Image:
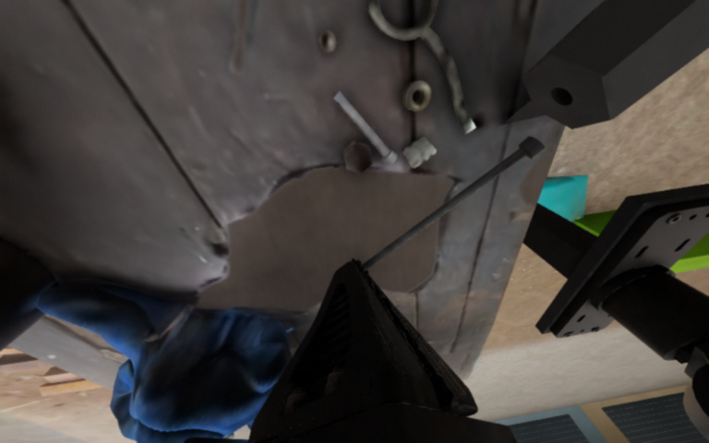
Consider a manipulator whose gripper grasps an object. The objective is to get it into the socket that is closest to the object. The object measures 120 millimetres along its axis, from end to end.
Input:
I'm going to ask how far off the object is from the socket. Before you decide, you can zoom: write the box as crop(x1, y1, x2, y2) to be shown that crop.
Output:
crop(430, 0, 620, 190)
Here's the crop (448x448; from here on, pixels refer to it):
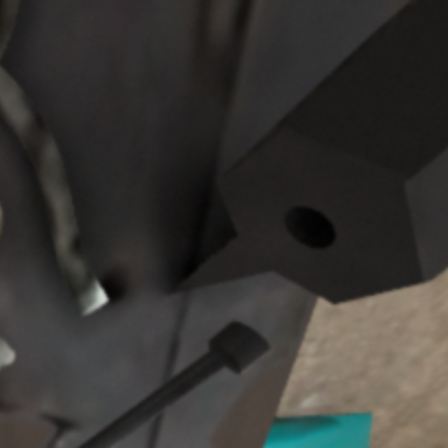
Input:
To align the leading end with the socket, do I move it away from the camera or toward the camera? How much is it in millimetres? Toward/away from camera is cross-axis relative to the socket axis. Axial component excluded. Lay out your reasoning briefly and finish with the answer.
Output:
Leading end at (251, 335), socket at (309, 228)
Gap along the axis ≈ 16.4 mm
Pushed straight in, it lands at (357, 249)
Its miss has a component of 11.7 px toward the camera
Scale that way ≈ 4.68 px/mm
Offset = 11.7 / 4.68 = 2.5 mm
Answer: Away, 2.5 mm
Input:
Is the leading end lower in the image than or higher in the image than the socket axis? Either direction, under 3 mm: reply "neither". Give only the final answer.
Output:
Lower
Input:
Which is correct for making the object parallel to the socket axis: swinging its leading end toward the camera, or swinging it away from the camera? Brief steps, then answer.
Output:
If it were straight, the object would be seen about 69° from end-on
It's seen about 72° from end-on
Its rear end leans 72 - 69 = 3° away from the camera, so its leading end points toward the camera
Answer: Away
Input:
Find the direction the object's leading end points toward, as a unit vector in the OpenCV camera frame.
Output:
[0.68, -0.61, -0.41]
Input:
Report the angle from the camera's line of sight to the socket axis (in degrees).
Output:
62 degrees
